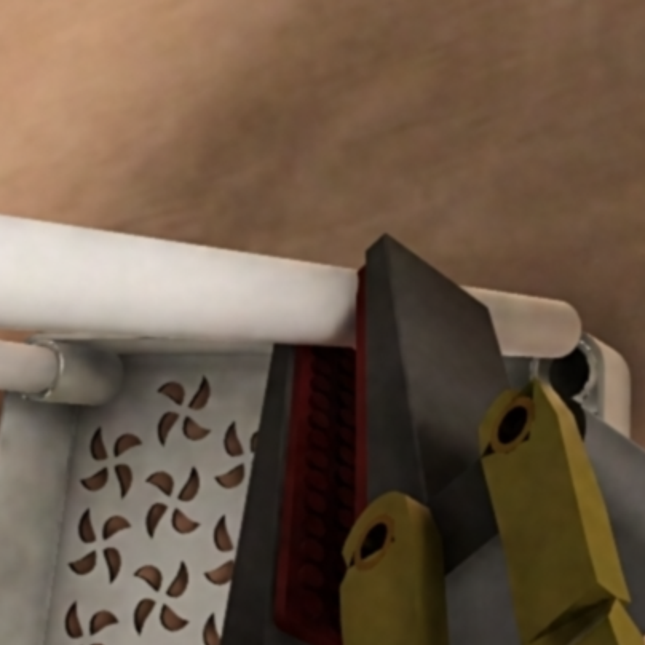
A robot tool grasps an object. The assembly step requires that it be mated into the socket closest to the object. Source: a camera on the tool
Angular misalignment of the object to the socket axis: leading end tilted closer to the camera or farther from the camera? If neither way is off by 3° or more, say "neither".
Closer

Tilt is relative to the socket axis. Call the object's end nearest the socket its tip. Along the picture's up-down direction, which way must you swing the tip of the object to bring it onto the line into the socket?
Downward

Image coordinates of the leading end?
[556, 329]

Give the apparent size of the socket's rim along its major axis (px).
55 px

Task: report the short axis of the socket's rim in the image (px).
51 px

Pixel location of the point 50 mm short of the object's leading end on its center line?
[427, 315]

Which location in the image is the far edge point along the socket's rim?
[538, 362]

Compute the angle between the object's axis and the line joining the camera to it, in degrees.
27°

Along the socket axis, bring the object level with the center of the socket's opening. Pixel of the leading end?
[575, 336]
